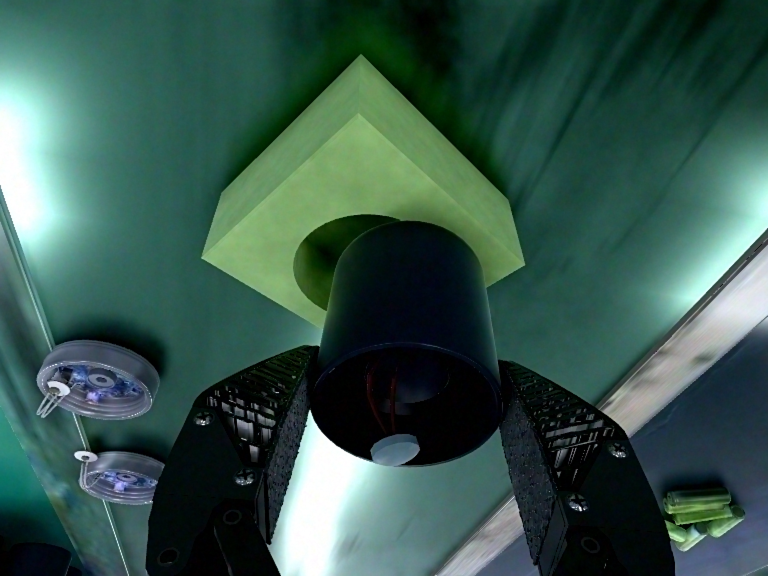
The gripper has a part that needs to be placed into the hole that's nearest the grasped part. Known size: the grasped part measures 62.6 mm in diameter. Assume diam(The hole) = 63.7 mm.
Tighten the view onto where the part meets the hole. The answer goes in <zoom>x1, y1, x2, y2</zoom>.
<zoom>260, 110, 650, 500</zoom>
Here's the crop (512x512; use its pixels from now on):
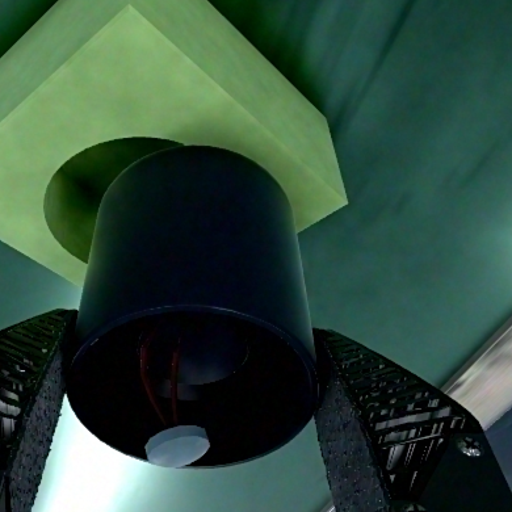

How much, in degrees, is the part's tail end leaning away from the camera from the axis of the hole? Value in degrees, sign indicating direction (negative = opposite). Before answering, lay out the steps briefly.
If it were straight, the part would be seen about 46° from end-on
It's seen about 38° from end-on
Its tail end leans 46 - 38 = 8° nearer to the camera, so its leading end points further from the camera
Answer: -8

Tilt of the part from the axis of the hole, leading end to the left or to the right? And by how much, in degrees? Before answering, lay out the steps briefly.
Leading end at [195, 225]
50 mm back along its center line: [192, 340]
If it were straight, that would be at [202, 357]
The difference has a component of 9.8 px to the left
At about 3.7 px/mm, that's 9.8 / 3.7 = 2.6 mm
Its tail end leans asin(2.6 / 50) = 3° that way, so its leading end points to the right
Answer: 3° right

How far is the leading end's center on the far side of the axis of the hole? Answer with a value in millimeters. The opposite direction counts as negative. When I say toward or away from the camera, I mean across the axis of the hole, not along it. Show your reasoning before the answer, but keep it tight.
Leading end at [195, 225], hole at [142, 213]
Gap along the axis ≈ 5.0 mm
Pushed straight in, it lands at [194, 214]
Its miss has a component of 2.0 px further from the camera
Scale that way ≈ 2.16 px/mm
Offset = 2.0 / 2.16 = 0.9 mm
Answer: 0.9
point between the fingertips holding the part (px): [192, 317]
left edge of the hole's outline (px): [44, 215]
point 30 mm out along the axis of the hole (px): [141, 285]
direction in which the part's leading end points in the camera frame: [0.05, -0.62, 0.78]
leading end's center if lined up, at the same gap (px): [142, 224]
